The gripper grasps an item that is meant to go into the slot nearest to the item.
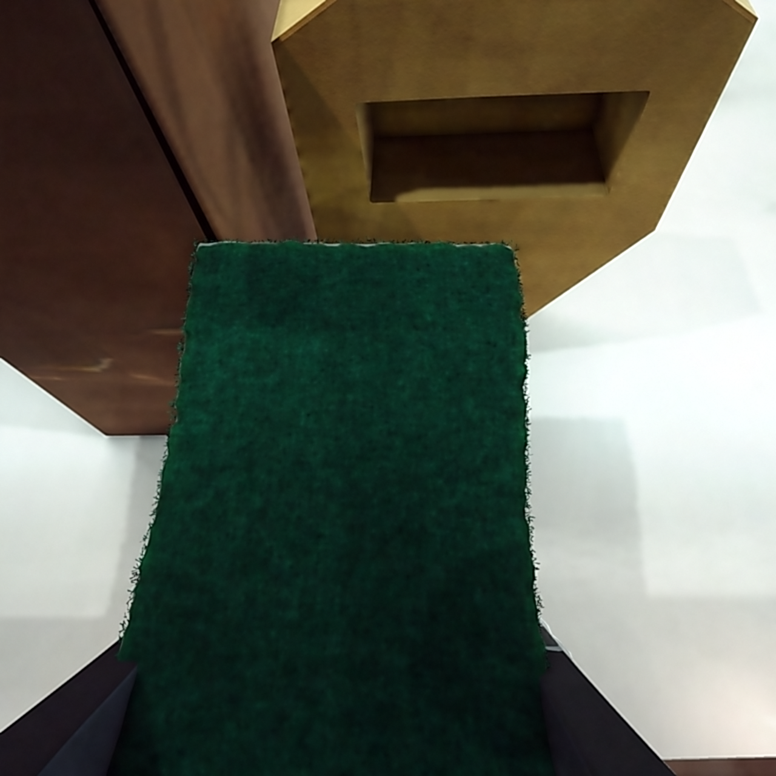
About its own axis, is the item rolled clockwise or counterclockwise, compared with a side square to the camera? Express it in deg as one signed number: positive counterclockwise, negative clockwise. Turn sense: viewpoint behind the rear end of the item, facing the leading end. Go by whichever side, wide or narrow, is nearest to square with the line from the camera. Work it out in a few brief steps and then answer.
Across its leading end, its midline runs from (215, 275) to (504, 277)
Square to the camera, that would run from (211, 266) to (501, 286)
So it's rolled about 6° counterclockwise
So: 6
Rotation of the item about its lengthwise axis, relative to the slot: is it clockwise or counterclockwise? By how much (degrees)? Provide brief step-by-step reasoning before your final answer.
Across its leading end, its midline runs from (215, 275) to (504, 277)
Matched to the slot, that would run from (217, 278) to (505, 273)
So it's rolled about 3° clockwise
So: Clockwise, 3°
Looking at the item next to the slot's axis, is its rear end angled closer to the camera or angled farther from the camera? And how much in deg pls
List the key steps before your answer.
If it were straight, the item would be seen about 49° from end-on
It's seen about 54° from end-on
Its rear end leans 54 - 49 = 5° farther from the camera, so its leading end points closer to the camera
So: Farther, 5°
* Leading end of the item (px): (359, 276)
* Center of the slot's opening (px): (493, 152)
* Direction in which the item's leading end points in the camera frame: [0.02, -0.91, 0.41]
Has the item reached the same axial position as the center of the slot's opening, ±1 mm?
No
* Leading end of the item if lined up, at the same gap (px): (505, 270)
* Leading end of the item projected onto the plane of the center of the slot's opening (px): (366, 160)
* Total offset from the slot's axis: 34.1 mm
